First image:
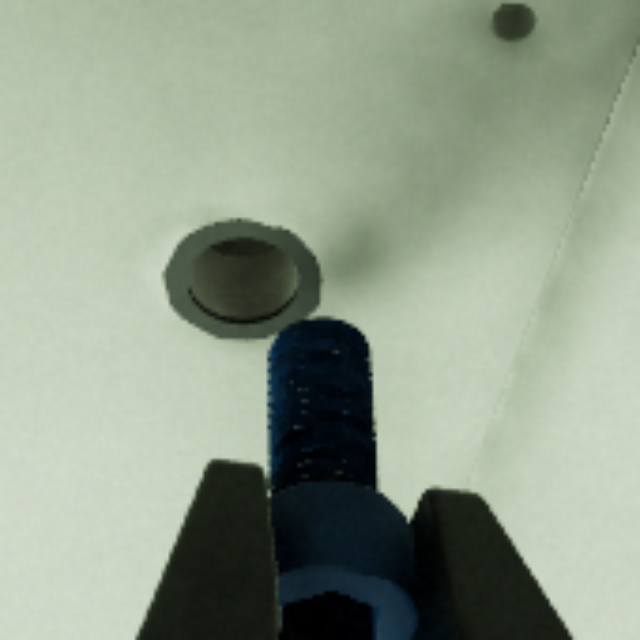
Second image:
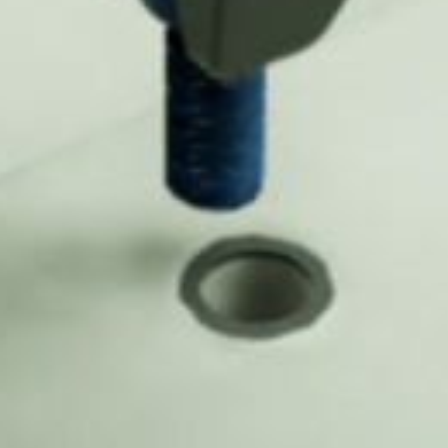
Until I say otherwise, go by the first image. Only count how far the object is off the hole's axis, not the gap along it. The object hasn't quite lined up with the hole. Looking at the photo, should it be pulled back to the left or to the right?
It should be pulled back to the left.
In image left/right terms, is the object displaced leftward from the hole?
No
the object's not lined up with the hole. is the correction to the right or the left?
to the left
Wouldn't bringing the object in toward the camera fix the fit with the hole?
Yes
